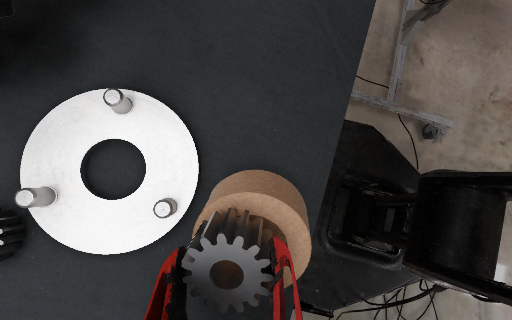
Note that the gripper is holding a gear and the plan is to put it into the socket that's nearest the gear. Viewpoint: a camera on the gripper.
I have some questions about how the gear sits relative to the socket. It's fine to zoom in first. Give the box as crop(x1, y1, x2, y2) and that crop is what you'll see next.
crop(120, 140, 300, 320)
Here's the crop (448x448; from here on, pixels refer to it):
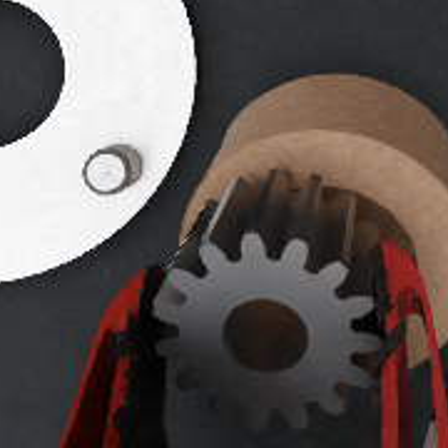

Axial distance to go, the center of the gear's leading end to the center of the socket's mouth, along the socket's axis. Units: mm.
11.7 mm

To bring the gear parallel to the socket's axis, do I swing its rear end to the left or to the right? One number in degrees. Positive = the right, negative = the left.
-1

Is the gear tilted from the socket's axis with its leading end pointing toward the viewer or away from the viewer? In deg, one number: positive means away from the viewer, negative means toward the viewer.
+3

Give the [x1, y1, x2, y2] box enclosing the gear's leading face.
[191, 167, 385, 340]

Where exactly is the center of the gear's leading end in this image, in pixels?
(286, 257)

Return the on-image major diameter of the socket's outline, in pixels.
186

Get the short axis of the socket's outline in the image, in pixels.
155

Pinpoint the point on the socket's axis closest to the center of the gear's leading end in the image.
(318, 300)

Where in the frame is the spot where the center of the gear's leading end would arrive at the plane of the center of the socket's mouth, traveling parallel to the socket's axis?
(295, 226)

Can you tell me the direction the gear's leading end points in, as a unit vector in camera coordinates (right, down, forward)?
[0.08, -0.27, 0.96]

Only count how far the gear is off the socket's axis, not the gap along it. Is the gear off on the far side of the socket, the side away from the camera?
No

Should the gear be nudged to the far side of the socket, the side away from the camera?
Yes

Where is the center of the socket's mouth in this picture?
(324, 267)

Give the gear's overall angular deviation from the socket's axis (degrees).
3
